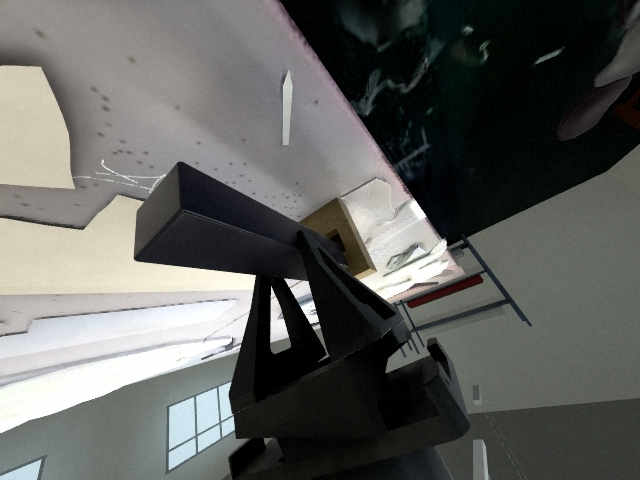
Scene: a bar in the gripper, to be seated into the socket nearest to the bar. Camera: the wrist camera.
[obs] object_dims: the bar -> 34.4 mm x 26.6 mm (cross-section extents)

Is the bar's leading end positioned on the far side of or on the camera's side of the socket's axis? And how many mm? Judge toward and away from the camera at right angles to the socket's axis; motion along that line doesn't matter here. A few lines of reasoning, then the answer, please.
Leading end at (329, 263), socket at (327, 246)
Gap along the axis ≈ 6.2 mm
Pushed straight in, it lands at (332, 263)
Its miss has a component of 11.1 px towards the camera
Scale that way ≈ 0.84 px/mm
Offset = 11.1 / 0.84 = 13.2 mm
Answer: 13.2 mm to the camera's side
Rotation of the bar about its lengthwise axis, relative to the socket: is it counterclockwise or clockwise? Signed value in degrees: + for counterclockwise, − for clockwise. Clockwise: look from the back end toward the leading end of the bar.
4
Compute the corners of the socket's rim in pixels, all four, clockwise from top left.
(310, 243), (336, 227), (346, 250), (317, 265)
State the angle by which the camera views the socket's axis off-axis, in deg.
31
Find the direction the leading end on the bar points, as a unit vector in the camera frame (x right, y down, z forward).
[0.50, 0.24, 0.83]
